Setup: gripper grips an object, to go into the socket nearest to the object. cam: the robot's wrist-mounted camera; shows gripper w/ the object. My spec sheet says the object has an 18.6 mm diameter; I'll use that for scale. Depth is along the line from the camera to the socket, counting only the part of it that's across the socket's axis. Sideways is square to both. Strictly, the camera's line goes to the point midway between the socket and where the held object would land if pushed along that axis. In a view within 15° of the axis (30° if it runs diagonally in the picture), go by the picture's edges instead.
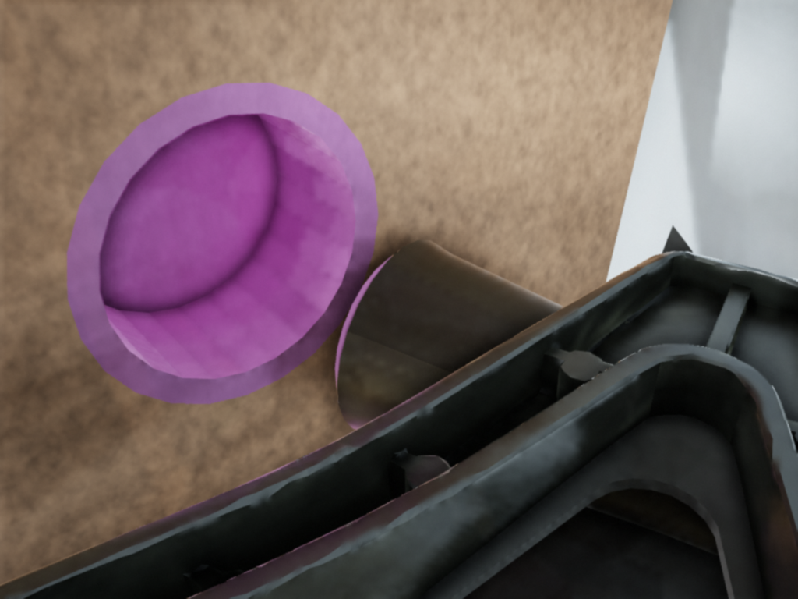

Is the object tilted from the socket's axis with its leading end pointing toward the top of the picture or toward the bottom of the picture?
down
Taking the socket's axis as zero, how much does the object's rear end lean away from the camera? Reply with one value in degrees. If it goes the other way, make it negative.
+17
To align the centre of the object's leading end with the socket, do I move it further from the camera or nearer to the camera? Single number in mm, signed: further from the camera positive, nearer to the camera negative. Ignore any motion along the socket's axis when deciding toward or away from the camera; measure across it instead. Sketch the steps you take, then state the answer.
Leading end at [378, 328], socket at [237, 252]
Gap along the axis ≈ 3.9 mm
Pushed straight in, it lands at [355, 311]
Its miss has a component of 128.6 px further from the camera
Scale that way ≈ 8.49 px/mm
Offset = 128.6 / 8.49 = 15.1 mm
Answer: -15.1
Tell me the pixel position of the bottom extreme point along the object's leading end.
[337, 413]
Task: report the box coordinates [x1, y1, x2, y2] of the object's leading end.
[322, 240, 427, 415]
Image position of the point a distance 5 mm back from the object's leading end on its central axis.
[423, 347]
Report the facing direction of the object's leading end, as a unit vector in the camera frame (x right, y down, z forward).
[-0.84, -0.32, 0.44]
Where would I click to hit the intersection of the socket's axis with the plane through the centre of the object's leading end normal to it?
[260, 270]
